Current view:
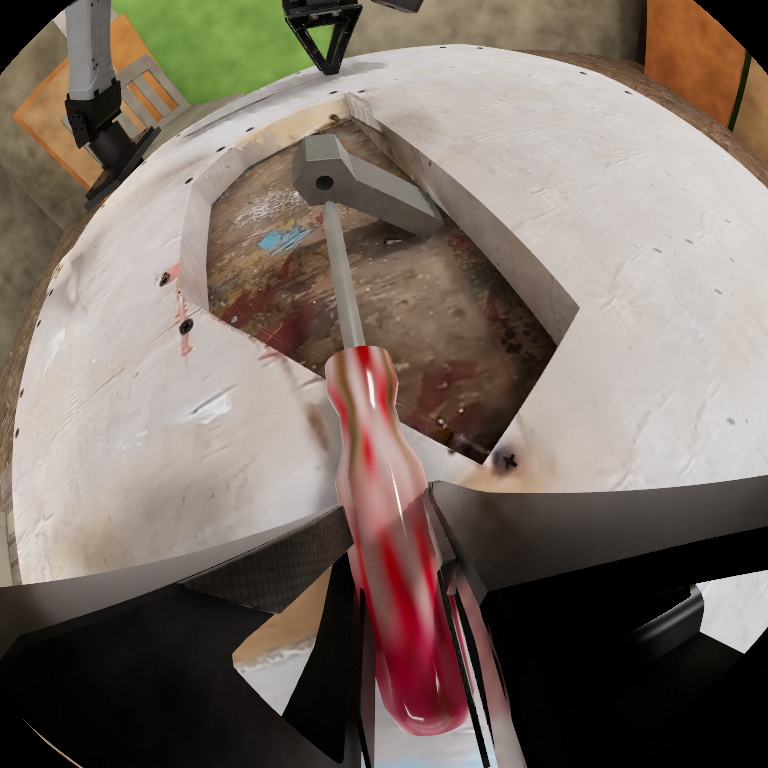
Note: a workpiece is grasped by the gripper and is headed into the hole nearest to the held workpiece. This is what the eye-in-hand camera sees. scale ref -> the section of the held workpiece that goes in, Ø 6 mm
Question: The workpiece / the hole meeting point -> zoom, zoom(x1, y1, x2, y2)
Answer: zoom(270, 160, 370, 260)
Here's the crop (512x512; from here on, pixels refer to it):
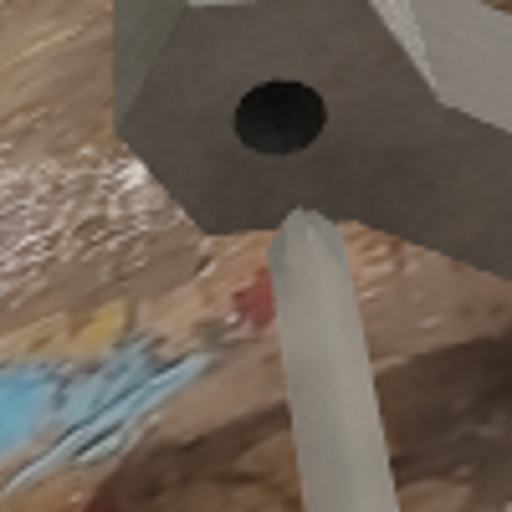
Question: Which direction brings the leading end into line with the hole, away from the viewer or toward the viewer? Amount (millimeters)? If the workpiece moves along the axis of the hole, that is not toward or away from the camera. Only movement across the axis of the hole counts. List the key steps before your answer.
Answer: Leading end at (300, 218), hole at (279, 118)
Gap along the axis ≈ 11.9 mm
Pushed straight in, it lands at (287, 142)
Its miss has a component of 25.8 px away from the viewer
Scale that way ≈ 9.93 px/mm
Offset = 25.8 / 9.93 = 2.6 mm
=> 2.6 mm toward
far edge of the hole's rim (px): (286, 155)
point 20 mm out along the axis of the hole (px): (302, 248)
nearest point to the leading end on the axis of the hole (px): (292, 192)
